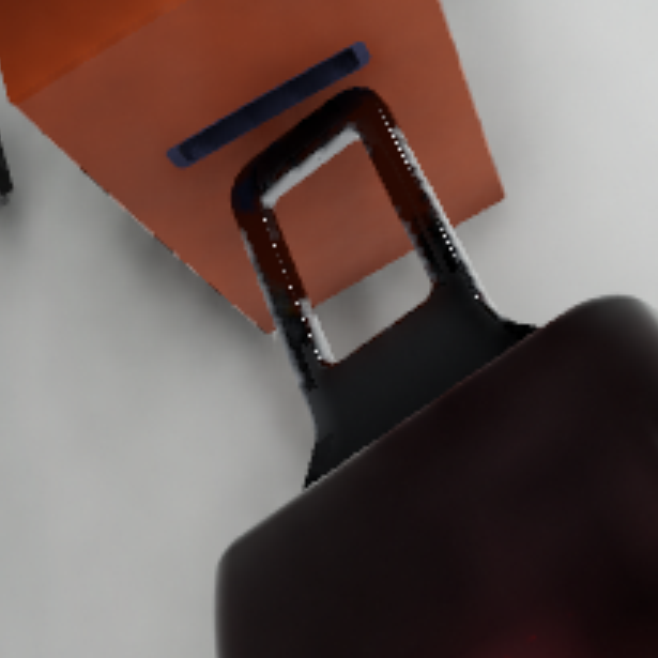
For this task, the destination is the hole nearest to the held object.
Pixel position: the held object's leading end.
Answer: [297, 132]
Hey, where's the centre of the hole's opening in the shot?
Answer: [268, 105]
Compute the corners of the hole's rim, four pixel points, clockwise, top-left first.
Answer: [175, 147], [351, 46], [361, 66], [190, 164]
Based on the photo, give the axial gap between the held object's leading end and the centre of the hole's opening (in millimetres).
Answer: 1.7
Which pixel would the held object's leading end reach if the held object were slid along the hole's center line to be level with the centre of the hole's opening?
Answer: [291, 120]
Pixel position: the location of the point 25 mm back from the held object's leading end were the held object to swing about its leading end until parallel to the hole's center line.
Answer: [393, 320]
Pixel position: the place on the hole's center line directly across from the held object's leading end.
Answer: [274, 117]
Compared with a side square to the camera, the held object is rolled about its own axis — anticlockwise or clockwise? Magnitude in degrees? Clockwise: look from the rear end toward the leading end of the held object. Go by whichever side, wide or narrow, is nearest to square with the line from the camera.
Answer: 19° anticlockwise
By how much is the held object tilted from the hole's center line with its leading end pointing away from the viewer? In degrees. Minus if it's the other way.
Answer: 9
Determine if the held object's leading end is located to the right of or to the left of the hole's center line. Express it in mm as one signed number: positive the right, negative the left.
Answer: 1.6
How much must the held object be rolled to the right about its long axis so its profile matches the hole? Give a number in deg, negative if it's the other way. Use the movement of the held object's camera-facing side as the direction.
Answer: 13
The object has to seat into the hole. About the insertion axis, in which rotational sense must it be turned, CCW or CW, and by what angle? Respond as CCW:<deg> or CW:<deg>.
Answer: CW:13
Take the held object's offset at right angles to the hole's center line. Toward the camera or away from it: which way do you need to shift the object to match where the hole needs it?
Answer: Toward
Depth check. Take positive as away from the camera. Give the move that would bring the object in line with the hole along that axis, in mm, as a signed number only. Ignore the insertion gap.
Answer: -4.5
